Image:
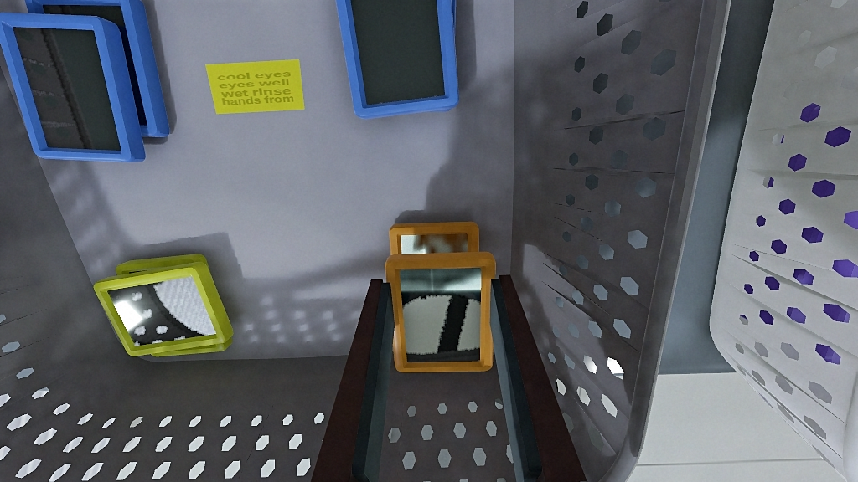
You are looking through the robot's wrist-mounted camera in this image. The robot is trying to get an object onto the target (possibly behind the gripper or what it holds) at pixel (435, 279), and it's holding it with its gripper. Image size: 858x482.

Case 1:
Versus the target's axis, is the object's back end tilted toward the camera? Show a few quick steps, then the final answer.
Leading end at (441, 310)
10 mm back along its center line: (441, 324)
If it were straight, that would be at (442, 323)
The difference has a component of 1.4 px away from the camera
At about 2.28 px/mm, that's 1.4 / 2.28 = 0.6 mm
Its back end leans asin(0.6 / 10) = 3° that way, so its leading end points toward the camera
So: No
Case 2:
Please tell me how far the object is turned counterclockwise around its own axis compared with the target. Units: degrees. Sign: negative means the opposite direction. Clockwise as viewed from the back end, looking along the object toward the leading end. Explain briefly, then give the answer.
Across its leading end, its midline runs from (392, 311) to (491, 309)
Matched to the target, that would run from (392, 311) to (491, 309)
So it's rolled about 0°
So: 0
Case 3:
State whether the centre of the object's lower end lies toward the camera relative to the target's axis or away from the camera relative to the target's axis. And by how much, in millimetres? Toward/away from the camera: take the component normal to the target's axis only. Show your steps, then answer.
Leading end at (441, 310), target at (435, 279)
Gap along the axis ≈ 20.8 mm
Pushed straight on, it lands at (440, 289)
Its miss has a component of 9.8 px away from the camera
Scale that way ≈ 1.92 px/mm
Offset = 9.8 / 1.92 = 5.1 mm
So: Away, 5.1 mm
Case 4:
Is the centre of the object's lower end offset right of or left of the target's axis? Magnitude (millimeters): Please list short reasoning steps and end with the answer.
Leading end at (441, 310), target at (435, 279)
Gap along the axis ≈ 20.8 mm
Pushed straight on, it lands at (440, 289)
Its miss has a component of 4.4 px right
Scale that way ≈ 2.08 px/mm
Offset = 4.4 / 2.08 = 2.1 mm
So: Right, 2.1 mm
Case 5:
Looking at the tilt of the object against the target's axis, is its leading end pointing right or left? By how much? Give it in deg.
Right, 1°
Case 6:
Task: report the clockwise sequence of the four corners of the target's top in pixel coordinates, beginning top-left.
(388, 227), (479, 224), (478, 326), (395, 329)
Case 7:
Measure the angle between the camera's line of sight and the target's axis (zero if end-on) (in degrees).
23°
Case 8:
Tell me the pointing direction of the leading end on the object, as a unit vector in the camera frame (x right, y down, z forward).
[0.03, -0.34, 0.94]
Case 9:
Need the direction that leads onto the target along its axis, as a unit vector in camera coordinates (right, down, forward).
[0.01, -0.28, 0.96]
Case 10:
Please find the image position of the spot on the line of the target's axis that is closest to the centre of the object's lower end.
(436, 299)
